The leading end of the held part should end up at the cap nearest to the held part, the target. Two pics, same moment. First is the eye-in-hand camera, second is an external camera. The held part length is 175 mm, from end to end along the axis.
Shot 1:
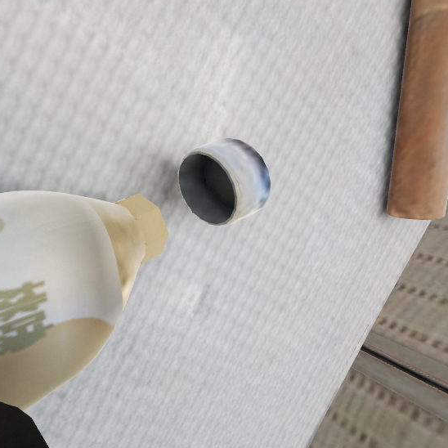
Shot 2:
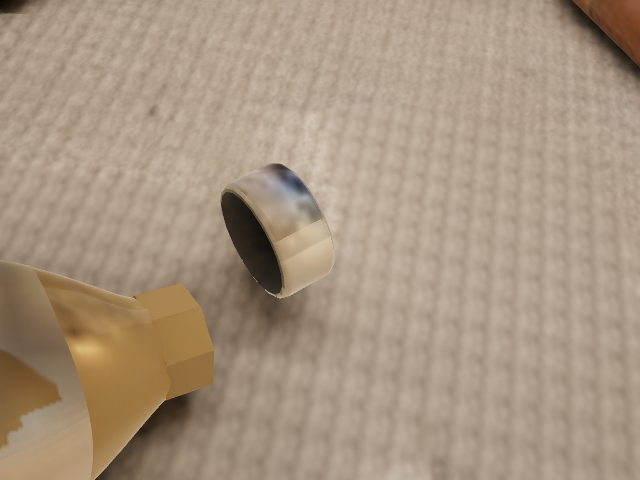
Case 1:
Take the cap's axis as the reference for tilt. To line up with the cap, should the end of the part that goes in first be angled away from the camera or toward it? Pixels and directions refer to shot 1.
toward

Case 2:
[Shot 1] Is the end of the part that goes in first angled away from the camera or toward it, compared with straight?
away

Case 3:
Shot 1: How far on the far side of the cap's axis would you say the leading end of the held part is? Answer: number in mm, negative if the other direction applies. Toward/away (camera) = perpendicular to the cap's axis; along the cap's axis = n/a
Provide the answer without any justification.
15.4

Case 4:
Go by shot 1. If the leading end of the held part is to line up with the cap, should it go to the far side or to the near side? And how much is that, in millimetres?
Near side, 15.4 mm

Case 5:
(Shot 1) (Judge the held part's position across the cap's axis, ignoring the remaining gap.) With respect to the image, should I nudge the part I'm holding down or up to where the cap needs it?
up

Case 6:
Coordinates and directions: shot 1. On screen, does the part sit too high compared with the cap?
No
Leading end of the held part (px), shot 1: (142, 224)
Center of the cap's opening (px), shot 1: (204, 189)
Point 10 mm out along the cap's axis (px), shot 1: (184, 197)
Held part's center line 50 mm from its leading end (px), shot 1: (47, 268)
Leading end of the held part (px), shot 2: (190, 335)
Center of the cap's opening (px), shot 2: (251, 243)
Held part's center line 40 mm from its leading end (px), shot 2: (41, 382)
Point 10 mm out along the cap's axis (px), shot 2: (219, 259)
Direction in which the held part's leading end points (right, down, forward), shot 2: [0.83, -0.22, 0.51]
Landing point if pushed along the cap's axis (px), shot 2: (269, 292)
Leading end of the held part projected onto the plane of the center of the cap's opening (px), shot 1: (188, 205)
